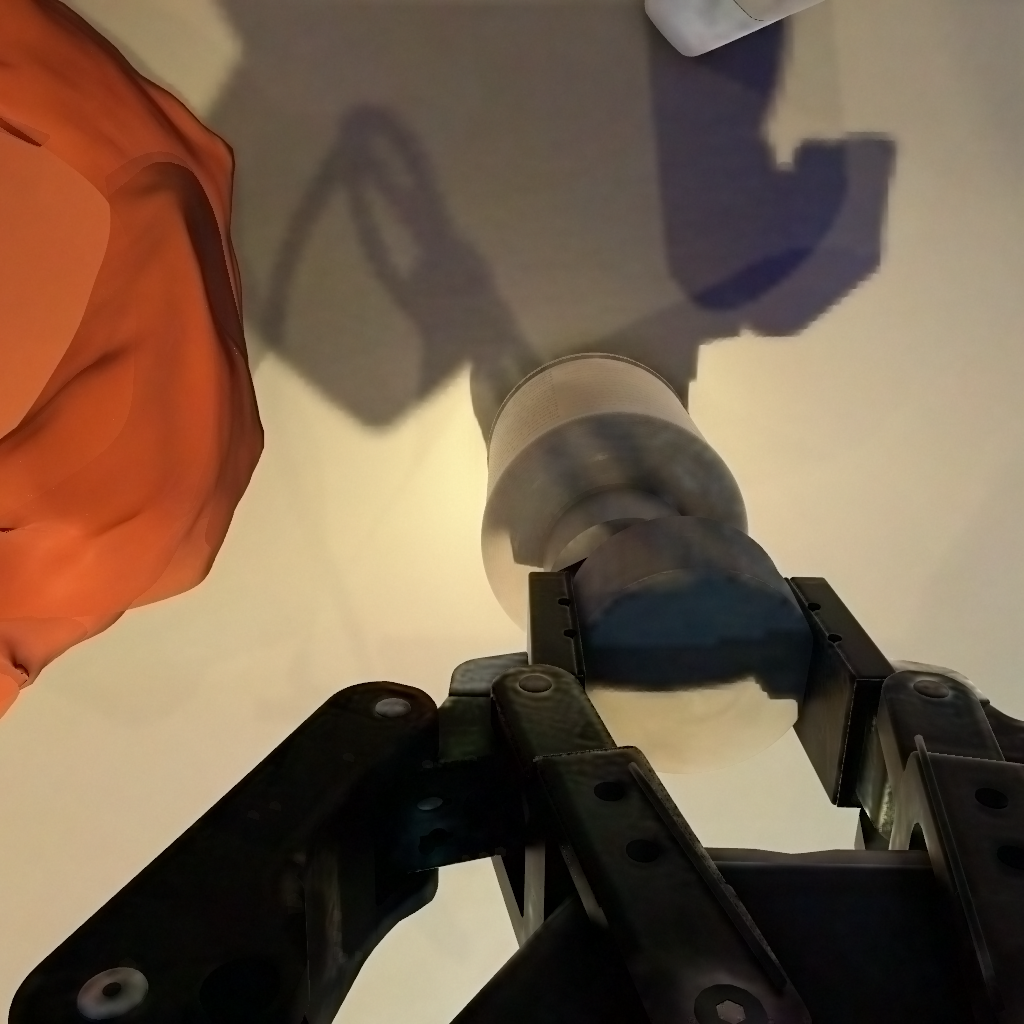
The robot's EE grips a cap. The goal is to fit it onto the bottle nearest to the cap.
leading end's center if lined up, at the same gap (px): (636, 626)

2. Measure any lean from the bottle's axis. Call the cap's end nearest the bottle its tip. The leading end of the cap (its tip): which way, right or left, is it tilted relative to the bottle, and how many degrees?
Right, 2°
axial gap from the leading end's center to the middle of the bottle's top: 13 mm

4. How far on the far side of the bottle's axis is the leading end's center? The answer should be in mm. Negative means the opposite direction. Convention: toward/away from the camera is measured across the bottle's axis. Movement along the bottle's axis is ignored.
0
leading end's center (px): (674, 613)
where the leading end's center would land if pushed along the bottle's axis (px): (663, 583)

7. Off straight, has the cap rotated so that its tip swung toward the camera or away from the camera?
Toward the camera

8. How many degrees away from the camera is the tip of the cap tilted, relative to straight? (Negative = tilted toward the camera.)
-5°
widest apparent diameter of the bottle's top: 168 px
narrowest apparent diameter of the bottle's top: 149 px

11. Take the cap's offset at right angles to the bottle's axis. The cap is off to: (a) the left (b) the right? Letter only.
b

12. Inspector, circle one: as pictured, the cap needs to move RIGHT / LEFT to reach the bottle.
Left
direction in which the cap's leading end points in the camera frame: [0.01, -0.44, 0.90]
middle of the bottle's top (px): (628, 595)
